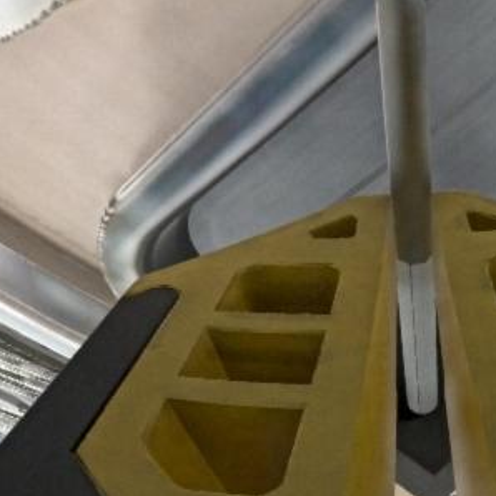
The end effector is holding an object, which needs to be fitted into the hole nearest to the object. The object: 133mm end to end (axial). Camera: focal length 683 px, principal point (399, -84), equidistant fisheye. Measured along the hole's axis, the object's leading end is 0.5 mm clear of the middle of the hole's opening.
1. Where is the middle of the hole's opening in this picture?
(405, 397)
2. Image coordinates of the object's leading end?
(422, 403)
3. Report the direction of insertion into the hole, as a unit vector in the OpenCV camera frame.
[0.04, 0.93, 0.37]
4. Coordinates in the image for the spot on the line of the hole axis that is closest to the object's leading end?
(405, 396)
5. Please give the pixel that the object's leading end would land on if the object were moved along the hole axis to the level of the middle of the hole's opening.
(422, 404)
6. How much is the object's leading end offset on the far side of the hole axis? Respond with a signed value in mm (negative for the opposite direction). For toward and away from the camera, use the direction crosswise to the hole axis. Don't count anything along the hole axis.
-2
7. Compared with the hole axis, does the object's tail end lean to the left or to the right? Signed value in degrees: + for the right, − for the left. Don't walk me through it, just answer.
-1
